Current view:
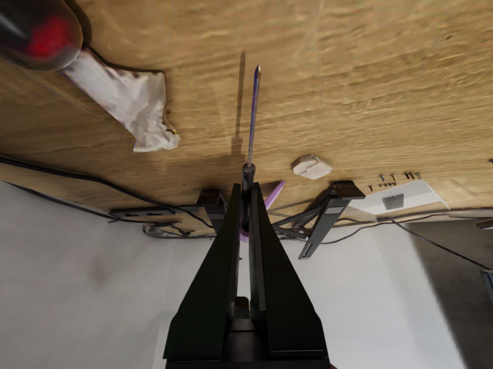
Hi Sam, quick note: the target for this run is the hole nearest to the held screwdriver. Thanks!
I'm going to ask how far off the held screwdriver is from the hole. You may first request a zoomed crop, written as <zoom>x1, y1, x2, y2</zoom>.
<zoom>200, 170, 300, 270</zoom>
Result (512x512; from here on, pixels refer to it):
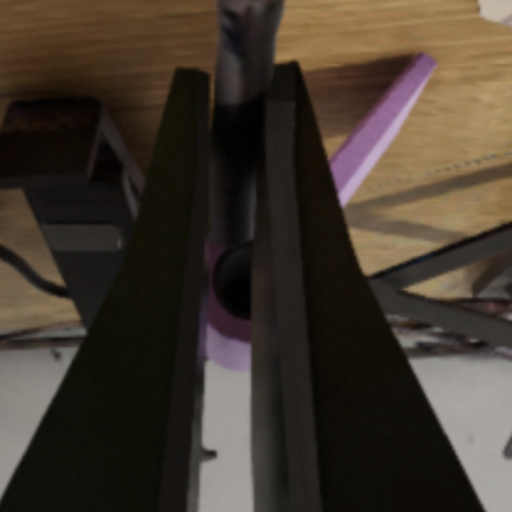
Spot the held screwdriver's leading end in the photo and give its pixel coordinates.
(229, 228)
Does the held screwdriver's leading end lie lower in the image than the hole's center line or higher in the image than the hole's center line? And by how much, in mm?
5.1 mm higher
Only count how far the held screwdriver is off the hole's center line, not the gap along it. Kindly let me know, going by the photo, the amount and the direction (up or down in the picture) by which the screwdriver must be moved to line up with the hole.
Down, 5.1 mm
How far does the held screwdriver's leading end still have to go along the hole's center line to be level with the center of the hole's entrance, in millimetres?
Unclear when looking along the axis: roughly 3 to 19 mm. A side view would help.
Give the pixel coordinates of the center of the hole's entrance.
(252, 279)
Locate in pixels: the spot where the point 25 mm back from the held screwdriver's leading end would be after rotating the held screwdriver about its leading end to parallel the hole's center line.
(235, 178)
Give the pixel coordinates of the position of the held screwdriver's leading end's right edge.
(254, 229)
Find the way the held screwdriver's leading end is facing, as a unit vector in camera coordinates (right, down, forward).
[-0.06, 0.64, 0.77]
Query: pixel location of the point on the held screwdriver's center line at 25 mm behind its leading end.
(237, 144)
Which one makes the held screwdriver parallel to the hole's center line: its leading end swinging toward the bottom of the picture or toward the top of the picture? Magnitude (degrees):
12° up
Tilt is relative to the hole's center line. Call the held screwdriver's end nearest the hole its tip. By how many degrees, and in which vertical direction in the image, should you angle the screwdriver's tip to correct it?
12° up
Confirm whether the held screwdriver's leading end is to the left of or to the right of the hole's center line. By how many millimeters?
4.6 mm left
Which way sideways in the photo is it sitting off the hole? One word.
left
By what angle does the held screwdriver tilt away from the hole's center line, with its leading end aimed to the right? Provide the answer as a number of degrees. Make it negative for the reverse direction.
-1
